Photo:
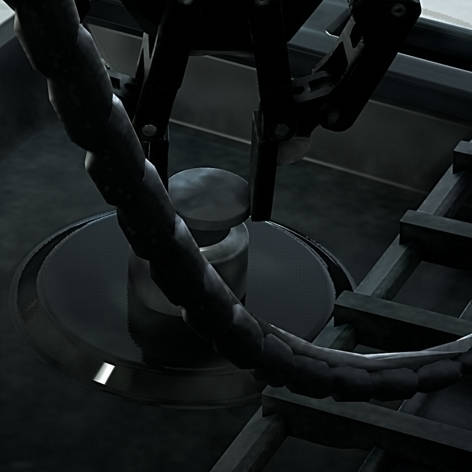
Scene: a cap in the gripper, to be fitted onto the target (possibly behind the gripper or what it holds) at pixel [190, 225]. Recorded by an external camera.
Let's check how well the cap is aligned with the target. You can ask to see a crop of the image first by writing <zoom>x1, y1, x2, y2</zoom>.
<zoom>80, 160, 300, 380</zoom>
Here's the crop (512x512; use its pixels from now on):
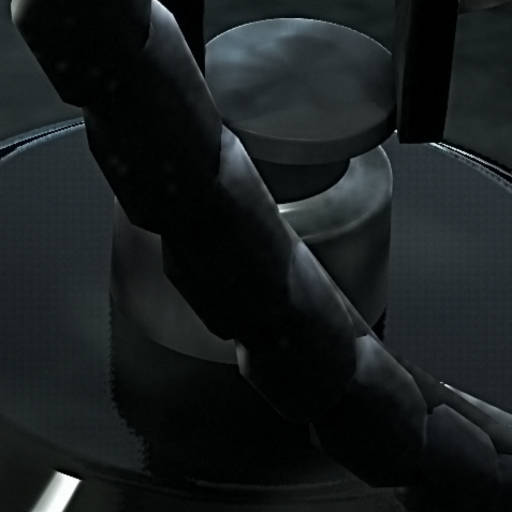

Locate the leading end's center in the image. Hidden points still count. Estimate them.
[296, 105]

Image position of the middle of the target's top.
[256, 153]

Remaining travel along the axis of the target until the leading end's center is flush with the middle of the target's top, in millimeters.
7.7 mm

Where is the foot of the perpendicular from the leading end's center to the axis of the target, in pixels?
[258, 112]

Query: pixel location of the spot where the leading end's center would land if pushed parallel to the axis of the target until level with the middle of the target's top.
[293, 145]

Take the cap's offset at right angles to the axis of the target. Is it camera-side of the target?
No.

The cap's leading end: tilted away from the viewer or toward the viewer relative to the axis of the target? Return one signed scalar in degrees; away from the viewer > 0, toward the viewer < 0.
4

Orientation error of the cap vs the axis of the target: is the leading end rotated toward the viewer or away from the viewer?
away

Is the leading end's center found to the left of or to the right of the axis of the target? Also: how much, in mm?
5.9 mm right
